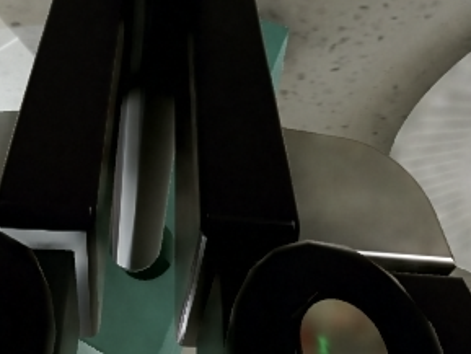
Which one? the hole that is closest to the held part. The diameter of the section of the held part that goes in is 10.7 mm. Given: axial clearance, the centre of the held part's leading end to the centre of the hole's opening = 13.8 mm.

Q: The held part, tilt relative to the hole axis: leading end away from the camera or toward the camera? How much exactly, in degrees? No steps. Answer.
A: Away, 1 deg
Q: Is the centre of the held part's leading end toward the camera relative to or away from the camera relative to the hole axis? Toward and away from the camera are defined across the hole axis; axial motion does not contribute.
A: Toward
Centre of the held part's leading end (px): (133, 246)
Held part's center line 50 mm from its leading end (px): (145, 79)
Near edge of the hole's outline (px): (147, 280)
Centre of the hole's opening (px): (145, 247)
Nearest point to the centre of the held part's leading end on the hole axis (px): (143, 215)
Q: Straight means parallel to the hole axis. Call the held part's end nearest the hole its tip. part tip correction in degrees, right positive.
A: 4
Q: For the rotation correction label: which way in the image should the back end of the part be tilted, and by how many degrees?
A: Left, 4°
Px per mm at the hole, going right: 4.5
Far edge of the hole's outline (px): (143, 218)
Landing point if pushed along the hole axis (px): (136, 277)
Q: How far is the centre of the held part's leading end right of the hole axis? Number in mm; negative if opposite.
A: -2.4
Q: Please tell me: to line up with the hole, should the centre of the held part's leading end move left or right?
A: Right
